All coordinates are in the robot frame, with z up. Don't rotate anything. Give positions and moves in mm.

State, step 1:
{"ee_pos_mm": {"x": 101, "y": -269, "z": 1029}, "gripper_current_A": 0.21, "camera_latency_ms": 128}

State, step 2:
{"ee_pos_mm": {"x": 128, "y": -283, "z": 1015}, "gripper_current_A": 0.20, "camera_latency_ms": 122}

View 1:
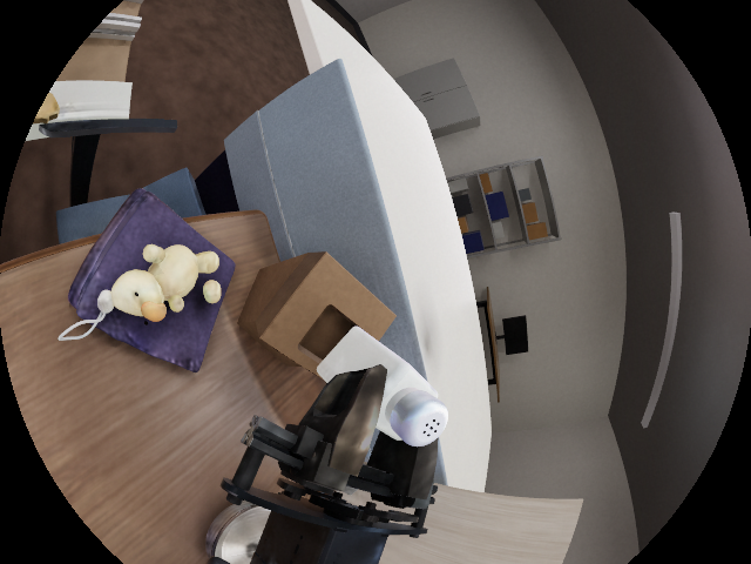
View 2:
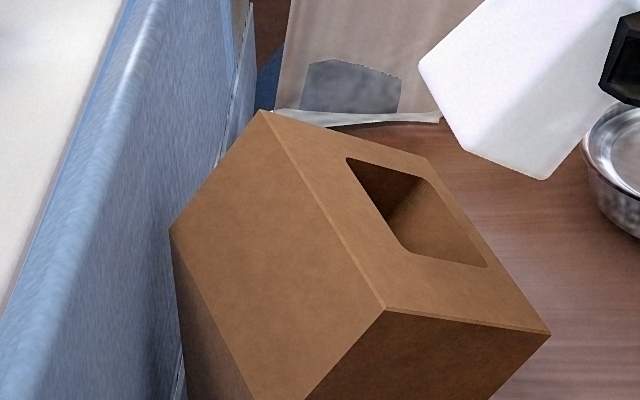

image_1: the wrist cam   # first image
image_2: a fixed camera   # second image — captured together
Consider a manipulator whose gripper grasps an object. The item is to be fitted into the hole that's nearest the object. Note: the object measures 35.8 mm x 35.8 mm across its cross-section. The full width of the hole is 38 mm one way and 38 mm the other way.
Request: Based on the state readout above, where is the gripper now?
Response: {"x": 128, "y": -283, "z": 1015}
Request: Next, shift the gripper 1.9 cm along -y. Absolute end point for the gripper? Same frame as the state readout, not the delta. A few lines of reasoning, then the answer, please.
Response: Now at {"x": 128, "y": -283, "z": 1015}
Move by {"x": 0, "y": -19, "z": 0}
x: 128 + 0 = 128
y: -283 - 19 = -302
z: 1015 + 0 = 1015
Answer: {"x": 128, "y": -302, "z": 1015}
